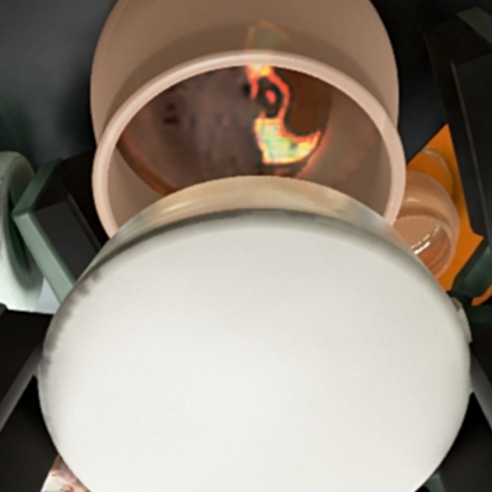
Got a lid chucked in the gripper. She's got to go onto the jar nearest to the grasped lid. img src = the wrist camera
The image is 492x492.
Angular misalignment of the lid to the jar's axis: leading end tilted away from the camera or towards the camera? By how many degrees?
Away, 18.1°

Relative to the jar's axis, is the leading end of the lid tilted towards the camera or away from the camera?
Away

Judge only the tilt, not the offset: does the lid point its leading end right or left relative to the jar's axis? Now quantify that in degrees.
Right, 0.9°

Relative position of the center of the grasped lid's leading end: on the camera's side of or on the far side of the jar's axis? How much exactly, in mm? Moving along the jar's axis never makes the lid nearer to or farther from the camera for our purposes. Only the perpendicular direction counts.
Far side, 17.4 mm

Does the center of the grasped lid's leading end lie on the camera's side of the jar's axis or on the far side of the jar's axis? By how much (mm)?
Far side, 17.4 mm
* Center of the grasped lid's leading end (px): (254, 348)
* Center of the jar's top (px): (250, 198)
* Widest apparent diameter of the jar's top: 314 px
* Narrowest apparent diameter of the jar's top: 253 px
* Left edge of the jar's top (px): (92, 205)
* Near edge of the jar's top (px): (241, 49)
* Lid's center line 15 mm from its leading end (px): (254, 408)
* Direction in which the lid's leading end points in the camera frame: [0.11, -0.22, 0.97]
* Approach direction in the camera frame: [0.07, -0.51, 0.86]
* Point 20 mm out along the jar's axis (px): (254, 291)
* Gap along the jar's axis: 15.6 mm
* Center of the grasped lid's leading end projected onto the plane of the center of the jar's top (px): (252, 278)
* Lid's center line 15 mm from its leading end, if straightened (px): (256, 430)
